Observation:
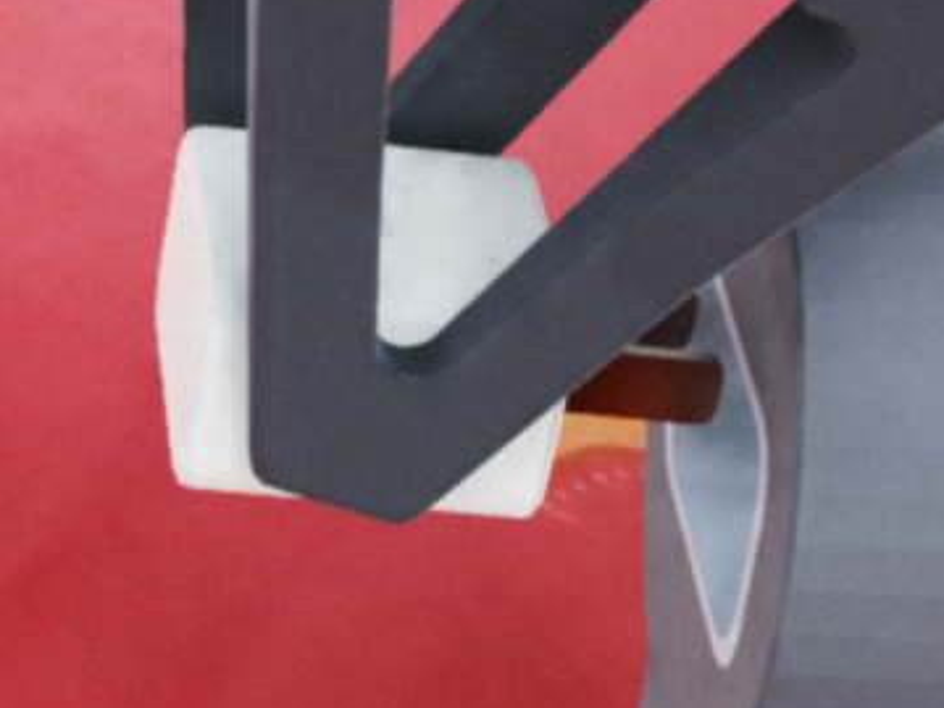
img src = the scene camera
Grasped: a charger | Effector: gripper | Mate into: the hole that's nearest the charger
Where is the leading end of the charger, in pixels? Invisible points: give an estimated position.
[705, 353]

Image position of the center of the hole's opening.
[713, 449]

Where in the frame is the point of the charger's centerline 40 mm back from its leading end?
[251, 308]

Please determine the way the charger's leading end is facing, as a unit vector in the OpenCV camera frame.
[0.98, 0.10, 0.17]

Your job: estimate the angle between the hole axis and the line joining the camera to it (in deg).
77.6°

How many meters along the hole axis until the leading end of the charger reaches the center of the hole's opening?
0.0033 m

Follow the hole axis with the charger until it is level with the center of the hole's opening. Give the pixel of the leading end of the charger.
[742, 355]

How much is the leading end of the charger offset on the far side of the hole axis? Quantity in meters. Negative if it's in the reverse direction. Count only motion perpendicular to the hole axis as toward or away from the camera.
-0.0094

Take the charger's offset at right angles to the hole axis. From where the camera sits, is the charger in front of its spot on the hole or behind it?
in front

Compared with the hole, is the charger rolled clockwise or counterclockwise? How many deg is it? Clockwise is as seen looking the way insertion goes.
counterclockwise, 1.6°

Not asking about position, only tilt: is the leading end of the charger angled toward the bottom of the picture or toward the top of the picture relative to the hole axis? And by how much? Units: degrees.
down, 2.1°

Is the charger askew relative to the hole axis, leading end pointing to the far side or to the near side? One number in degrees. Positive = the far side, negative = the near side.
2.3

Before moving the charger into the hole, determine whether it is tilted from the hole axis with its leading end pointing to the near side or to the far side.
far side

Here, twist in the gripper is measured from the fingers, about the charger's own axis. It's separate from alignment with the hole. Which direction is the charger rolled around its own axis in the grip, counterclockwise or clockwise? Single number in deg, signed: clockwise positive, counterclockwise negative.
1.5
